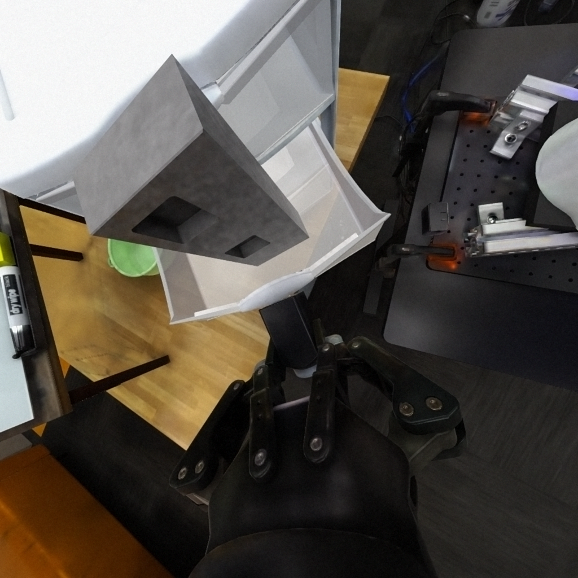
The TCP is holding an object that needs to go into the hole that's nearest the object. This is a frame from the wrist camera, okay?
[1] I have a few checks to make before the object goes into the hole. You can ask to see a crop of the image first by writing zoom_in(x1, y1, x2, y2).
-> zoom_in(150, 180, 390, 420)
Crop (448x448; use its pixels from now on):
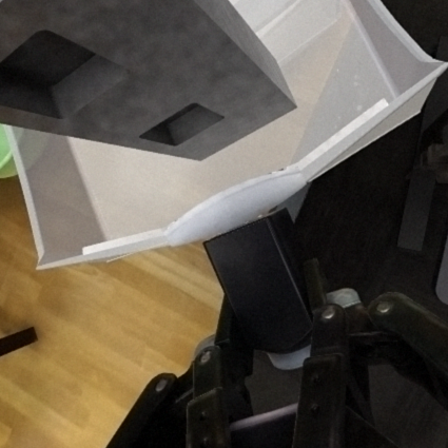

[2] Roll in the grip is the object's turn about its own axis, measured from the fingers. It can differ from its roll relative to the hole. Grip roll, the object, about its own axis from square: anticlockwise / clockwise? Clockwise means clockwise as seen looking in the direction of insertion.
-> Anticlockwise

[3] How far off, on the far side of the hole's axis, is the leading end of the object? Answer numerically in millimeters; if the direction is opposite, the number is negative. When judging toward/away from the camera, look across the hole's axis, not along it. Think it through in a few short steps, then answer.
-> Leading end at (246, 223), hole at (183, 126)
Gap along the axis ≈ 62.4 mm
Pushed straight in, it lands at (198, 109)
Its miss has a component of 10.5 px nearer to the camera
Scale that way ≈ 0.79 px/mm
Offset = 10.5 / 0.79 = 13.3 mm
=> -13.3

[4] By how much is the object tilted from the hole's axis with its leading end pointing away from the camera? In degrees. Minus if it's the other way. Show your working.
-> If it were straight, the object would be seen about 85° from end-on
It's seen about 91° from end-on
Its back end leans 91 - 85 = 6° further from the camera, so its leading end points nearer to the camera
=> -6

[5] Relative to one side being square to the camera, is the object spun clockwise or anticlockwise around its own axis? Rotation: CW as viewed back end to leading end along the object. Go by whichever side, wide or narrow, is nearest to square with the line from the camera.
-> Anticlockwise
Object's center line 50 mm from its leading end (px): (285, 319)
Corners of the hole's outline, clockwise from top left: (136, 137), (193, 101), (225, 117), (176, 146)
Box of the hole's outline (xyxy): [136, 101, 225, 146]
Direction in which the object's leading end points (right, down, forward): [-0.38, -0.92, 0.01]
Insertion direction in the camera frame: [-0.39, -0.91, 0.12]
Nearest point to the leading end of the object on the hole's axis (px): (228, 233)
